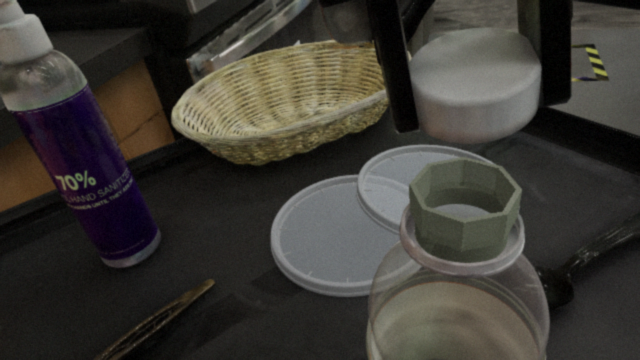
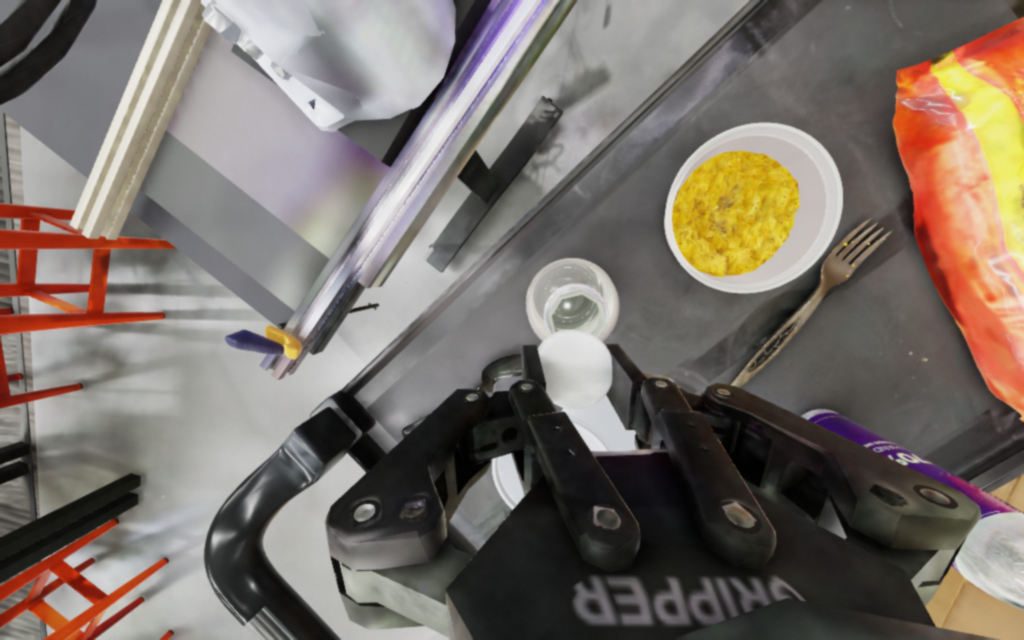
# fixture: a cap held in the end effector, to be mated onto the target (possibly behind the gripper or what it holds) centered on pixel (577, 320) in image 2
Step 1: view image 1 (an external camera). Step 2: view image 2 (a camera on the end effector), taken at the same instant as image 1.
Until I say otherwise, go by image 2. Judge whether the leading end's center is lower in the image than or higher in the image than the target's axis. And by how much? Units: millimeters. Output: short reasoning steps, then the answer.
Leading end at [569, 366], target at [577, 320]
Gap along the axis ≈ 15.2 mm
Pushed straight on, it lands at [568, 357]
Its miss has a component of 37.5 px down in the image
Scale that way ≈ 1.94 px/mm
Offset = 37.5 / 1.94 = 19.3 mm
Answer: lower, 19.3 mm

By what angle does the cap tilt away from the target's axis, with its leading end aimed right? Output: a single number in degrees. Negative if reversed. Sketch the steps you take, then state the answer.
Leading end at [569, 366]
10 mm back along its center line: [573, 368]
If it were straight, that would be at [570, 373]
The difference has a component of 2.6 px right
At about 2.3 px/mm, that's 2.6 / 2.3 = 1.1 mm
Its rear end leans asin(1.1 / 10) = 6° that way, so its leading end points left
Answer: -6

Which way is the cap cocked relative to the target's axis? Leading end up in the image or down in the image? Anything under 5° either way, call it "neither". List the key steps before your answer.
Leading end at [569, 366]
10 mm back along its center line: [573, 368]
If it were straight, that would be at [570, 373]
The difference has a component of 4.4 px up in the image
At about 2.19 px/mm, that's 4.4 / 2.19 = 2.0 mm
Its rear end leans asin(2.0 / 10) = 12° that way, so its leading end points down in the image
Answer: down

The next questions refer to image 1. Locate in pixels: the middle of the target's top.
[463, 186]

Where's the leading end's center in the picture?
[472, 102]

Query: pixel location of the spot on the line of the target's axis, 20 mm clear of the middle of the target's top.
[468, 122]

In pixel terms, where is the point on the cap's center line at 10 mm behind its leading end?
[471, 73]

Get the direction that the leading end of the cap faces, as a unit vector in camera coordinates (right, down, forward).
[0.27, 0.65, 0.71]

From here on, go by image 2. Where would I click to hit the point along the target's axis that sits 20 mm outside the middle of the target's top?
[580, 327]

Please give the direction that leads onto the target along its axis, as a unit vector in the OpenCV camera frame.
[0.11, -0.16, 0.98]

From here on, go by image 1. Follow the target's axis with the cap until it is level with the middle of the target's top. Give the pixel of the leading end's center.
[468, 147]

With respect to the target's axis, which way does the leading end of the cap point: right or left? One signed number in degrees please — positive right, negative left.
+4

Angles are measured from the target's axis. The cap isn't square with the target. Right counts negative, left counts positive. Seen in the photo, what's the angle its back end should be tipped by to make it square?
-4°
